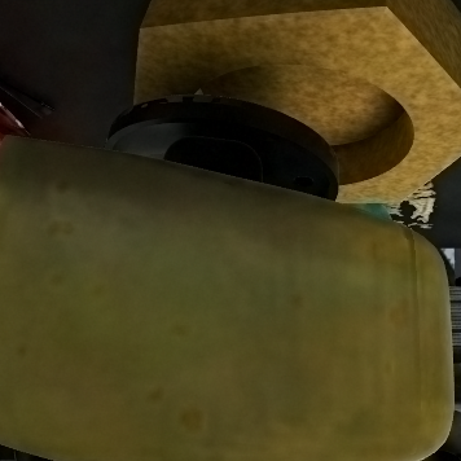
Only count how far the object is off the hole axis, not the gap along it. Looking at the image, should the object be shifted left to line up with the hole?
No
